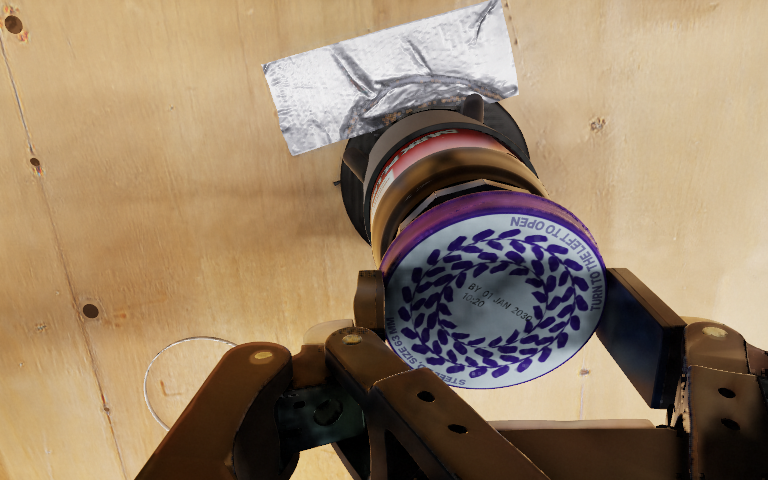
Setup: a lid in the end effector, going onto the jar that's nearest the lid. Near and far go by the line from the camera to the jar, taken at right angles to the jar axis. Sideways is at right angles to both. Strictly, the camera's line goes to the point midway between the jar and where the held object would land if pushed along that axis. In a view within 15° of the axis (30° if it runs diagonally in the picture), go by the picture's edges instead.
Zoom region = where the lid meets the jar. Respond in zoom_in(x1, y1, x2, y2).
zoom_in(250, 50, 680, 480)
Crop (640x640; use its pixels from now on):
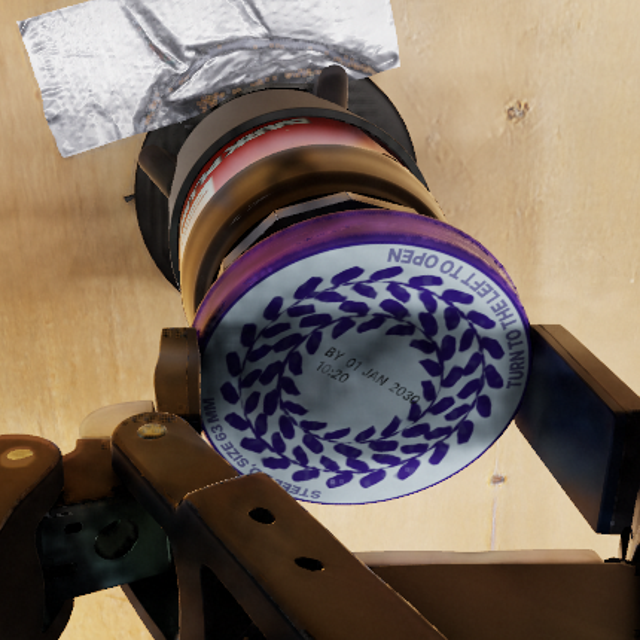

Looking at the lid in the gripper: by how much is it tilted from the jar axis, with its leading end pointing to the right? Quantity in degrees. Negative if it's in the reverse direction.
+5

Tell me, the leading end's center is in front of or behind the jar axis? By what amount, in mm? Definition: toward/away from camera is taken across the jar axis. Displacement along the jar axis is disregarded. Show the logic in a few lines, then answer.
Leading end at (353, 357), jar at (343, 334)
Gap along the axis ≈ 16.4 mm
Pushed straight on, it lands at (339, 325)
Its miss has a component of 10.2 px toward the viewer
Scale that way ≈ 4.19 px/mm
Offset = 10.2 / 4.19 = 2.4 mm
Answer: 2.4 mm in front

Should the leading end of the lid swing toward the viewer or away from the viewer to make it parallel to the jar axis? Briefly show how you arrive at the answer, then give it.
Leading end at (353, 357)
10 mm back along its center line: (362, 389)
If it were straight, that would be at (363, 379)
The difference has a component of 9.6 px away from the viewer
At about 4.74 px/mm, that's 9.6 / 4.74 = 2.0 mm
Its tail end leans asin(2.0 / 10) = 12° that way, so its leading end points toward the viewer
Answer: Away
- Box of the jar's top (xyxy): [206, 201, 481, 454]
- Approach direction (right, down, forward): [-0.01, -0.33, 0.94]
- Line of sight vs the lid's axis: 39°
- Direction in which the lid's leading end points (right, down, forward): [-0.02, -0.53, 0.85]
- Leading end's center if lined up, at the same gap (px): (358, 366)
